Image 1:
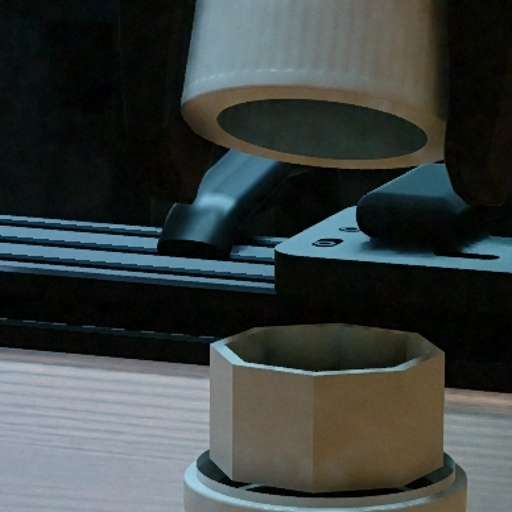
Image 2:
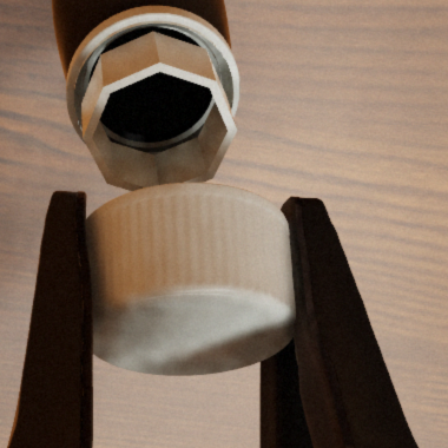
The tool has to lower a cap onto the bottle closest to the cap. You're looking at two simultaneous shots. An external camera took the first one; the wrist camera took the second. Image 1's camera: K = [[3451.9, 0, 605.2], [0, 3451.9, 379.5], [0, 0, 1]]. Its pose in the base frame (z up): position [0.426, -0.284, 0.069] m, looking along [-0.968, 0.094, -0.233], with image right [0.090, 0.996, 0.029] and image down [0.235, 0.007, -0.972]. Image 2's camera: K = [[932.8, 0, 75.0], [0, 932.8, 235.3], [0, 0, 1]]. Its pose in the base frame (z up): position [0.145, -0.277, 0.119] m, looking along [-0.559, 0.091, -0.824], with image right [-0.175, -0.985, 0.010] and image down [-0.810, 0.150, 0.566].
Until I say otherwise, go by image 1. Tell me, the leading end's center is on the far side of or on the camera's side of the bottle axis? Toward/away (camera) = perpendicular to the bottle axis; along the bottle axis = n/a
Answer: Far side
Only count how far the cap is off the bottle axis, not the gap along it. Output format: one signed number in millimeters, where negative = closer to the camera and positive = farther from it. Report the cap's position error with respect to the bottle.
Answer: 5.0
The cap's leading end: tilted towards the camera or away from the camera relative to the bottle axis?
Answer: Towards
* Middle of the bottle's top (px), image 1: (327, 348)
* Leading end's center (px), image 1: (322, 130)
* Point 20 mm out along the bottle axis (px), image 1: (329, 159)
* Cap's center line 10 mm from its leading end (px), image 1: (331, 38)
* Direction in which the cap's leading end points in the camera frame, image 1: [-0.08, 0.97, -0.21]
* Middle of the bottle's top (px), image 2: (159, 134)
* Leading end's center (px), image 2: (182, 238)
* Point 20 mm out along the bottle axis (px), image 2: (171, 201)
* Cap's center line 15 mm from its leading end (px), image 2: (188, 335)
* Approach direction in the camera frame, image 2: [-0.01, -0.57, 0.82]
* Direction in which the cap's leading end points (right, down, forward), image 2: [0.00, -0.87, 0.50]
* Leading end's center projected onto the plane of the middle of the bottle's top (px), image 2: (167, 160)
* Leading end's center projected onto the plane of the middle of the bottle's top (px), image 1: (320, 337)
